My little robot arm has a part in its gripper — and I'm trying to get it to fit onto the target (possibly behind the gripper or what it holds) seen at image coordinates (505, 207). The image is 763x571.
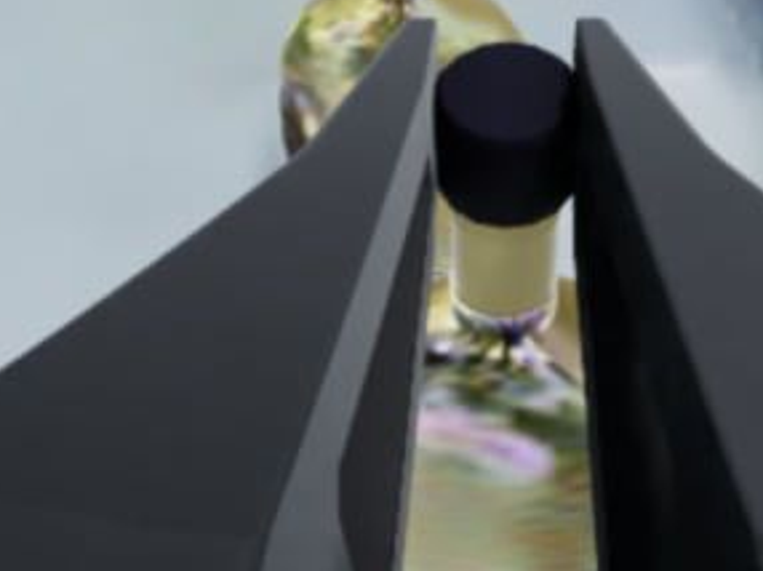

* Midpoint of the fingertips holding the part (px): (506, 61)
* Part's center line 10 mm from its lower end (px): (507, 114)
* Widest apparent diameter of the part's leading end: 143 px
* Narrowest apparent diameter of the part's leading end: 109 px
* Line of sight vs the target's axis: 47.3°
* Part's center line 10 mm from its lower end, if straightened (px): (507, 101)
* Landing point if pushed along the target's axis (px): (506, 195)

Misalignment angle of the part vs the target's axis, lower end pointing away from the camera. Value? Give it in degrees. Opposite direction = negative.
+11.4

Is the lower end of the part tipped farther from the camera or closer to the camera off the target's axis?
Farther

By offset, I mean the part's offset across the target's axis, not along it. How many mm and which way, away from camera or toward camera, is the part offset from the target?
2 mm away from the camera.

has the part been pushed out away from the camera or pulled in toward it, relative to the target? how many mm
pushed out away from the camera, 2 mm
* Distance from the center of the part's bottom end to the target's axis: 2 mm
